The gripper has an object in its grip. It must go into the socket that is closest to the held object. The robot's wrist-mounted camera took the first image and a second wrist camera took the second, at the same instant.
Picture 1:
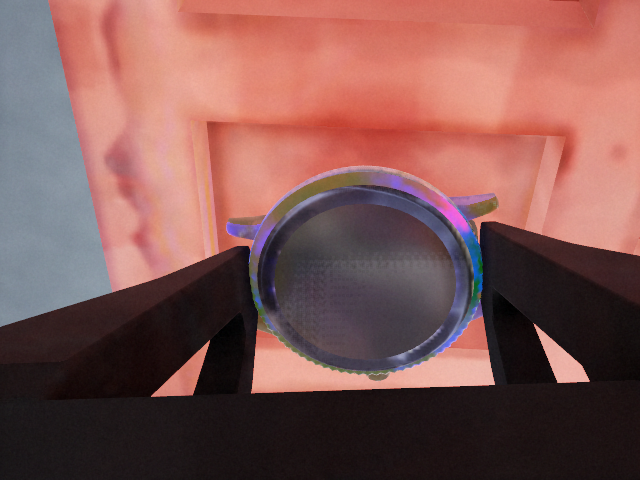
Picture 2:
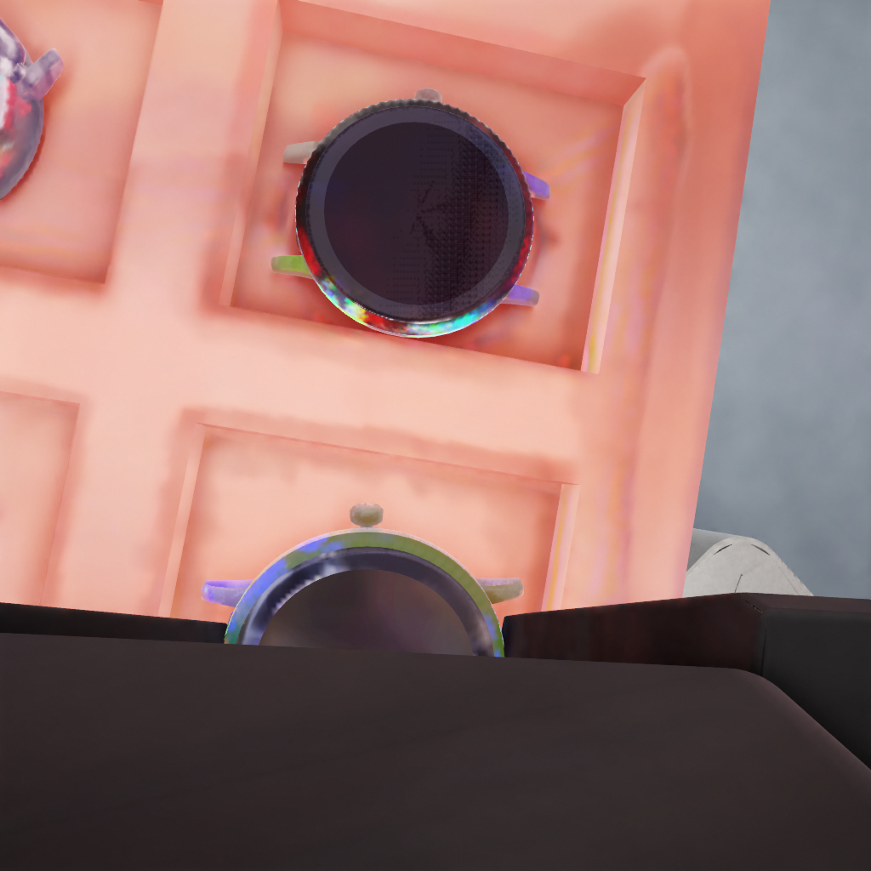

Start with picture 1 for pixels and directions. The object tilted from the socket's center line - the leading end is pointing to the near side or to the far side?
Far side
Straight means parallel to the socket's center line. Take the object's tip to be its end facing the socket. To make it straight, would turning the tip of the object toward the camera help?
Yes
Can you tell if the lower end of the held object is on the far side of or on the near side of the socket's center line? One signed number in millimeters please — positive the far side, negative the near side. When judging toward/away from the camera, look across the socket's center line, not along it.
-4
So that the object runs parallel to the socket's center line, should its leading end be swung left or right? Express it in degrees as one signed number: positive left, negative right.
0
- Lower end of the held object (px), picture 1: (365, 256)
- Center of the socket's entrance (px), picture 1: (366, 247)
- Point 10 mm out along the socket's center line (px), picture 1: (365, 280)
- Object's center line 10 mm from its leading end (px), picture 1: (364, 283)
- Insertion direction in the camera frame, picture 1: [0.08, -0.62, 0.78]
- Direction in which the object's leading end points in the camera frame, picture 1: [0.08, -0.46, 0.88]
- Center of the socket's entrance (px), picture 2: (365, 615)
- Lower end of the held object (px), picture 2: (364, 644)
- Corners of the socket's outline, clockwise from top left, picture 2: (191, 418), (581, 483), (532, 805), (129, 758)
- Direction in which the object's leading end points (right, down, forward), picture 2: [-0.10, -0.15, 0.98]
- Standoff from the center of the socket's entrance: 7 mm
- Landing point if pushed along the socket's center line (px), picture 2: (362, 636)
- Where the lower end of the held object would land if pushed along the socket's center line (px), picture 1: (366, 234)
